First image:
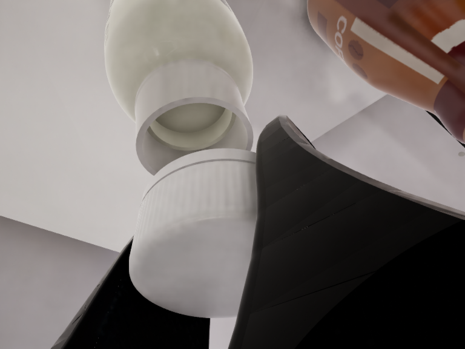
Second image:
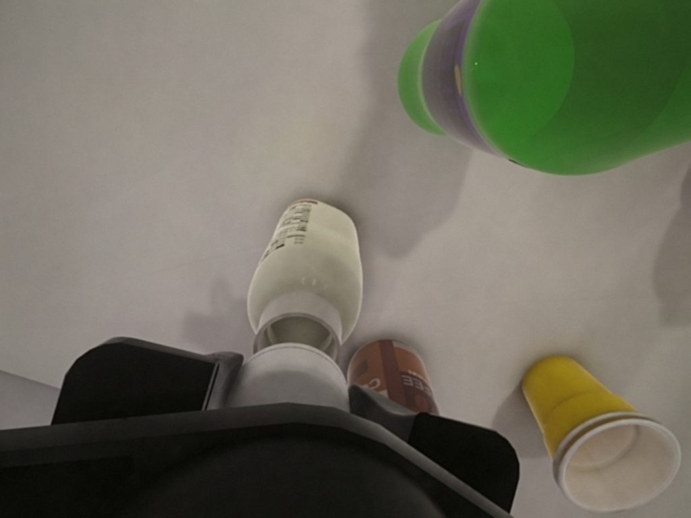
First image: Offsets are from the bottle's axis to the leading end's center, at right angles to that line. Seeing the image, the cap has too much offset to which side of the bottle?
The right
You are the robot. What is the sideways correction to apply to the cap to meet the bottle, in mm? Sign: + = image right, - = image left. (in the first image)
-3.2 mm
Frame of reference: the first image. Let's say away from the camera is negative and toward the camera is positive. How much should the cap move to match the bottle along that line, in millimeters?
+3.0 mm
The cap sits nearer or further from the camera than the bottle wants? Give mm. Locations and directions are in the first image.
Further, 3.0 mm.
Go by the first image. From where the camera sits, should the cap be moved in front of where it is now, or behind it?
in front
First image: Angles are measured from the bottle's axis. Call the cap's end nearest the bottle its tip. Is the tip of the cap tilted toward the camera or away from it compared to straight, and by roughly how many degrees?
Away from the camera, 9°
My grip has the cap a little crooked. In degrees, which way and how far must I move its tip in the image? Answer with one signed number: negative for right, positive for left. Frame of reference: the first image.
8°
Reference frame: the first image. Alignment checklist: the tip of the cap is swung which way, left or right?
right
